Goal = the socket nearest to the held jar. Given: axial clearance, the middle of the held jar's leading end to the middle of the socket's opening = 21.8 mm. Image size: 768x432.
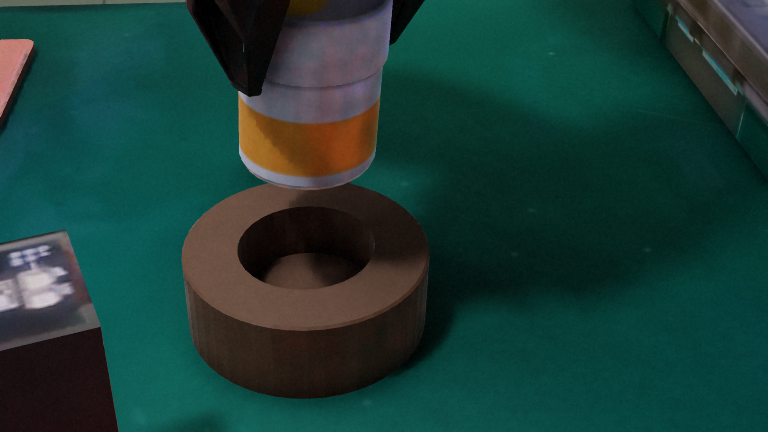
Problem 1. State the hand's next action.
Swing the held jar's top 2 degrees to the left, pivoting on its bottom. Shift the held jar 1 mm to the left and 6 mm toward the viewer. Then push it straight in.

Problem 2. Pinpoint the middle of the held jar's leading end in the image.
(307, 153)

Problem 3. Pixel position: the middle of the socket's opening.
(306, 245)

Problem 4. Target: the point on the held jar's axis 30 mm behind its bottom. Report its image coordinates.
(310, 33)

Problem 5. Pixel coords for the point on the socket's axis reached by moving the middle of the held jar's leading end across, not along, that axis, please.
(304, 167)

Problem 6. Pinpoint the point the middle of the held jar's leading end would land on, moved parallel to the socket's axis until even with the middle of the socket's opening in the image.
(309, 230)
